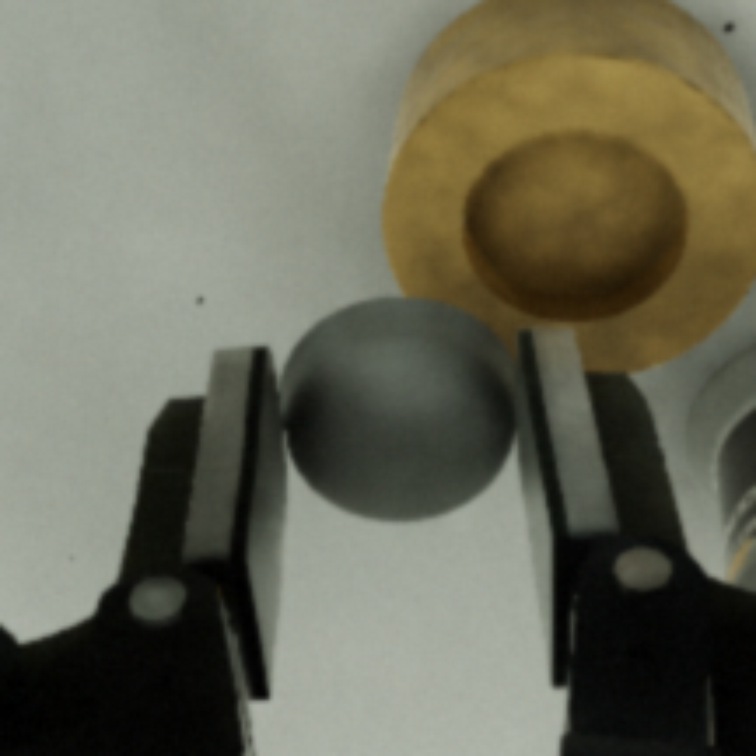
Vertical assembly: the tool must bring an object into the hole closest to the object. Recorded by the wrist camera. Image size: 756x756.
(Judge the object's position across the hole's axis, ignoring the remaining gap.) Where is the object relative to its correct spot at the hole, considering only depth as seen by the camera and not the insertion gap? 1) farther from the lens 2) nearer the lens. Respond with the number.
1
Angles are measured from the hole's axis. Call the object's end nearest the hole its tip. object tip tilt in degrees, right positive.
-6
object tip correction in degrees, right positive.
6
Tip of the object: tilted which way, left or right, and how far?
6° to the left
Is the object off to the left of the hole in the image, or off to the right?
It's off to the left.
